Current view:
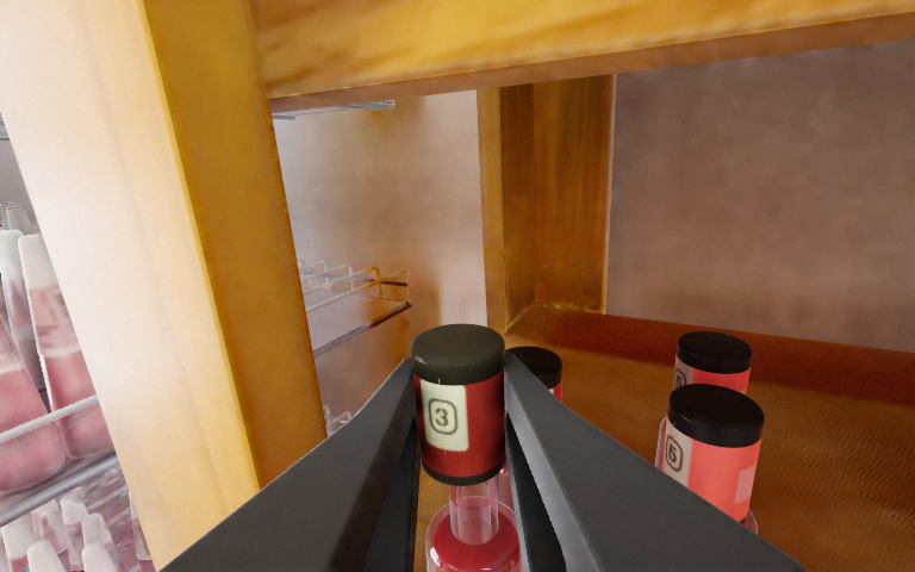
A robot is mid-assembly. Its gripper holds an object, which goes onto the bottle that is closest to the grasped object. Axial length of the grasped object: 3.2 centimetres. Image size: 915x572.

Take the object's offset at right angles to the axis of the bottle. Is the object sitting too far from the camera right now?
No

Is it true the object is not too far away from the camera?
Yes

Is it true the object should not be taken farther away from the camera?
No

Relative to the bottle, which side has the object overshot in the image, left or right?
Left

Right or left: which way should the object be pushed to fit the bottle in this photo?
It should be pushed to the right.

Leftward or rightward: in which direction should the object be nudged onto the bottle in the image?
Rightward
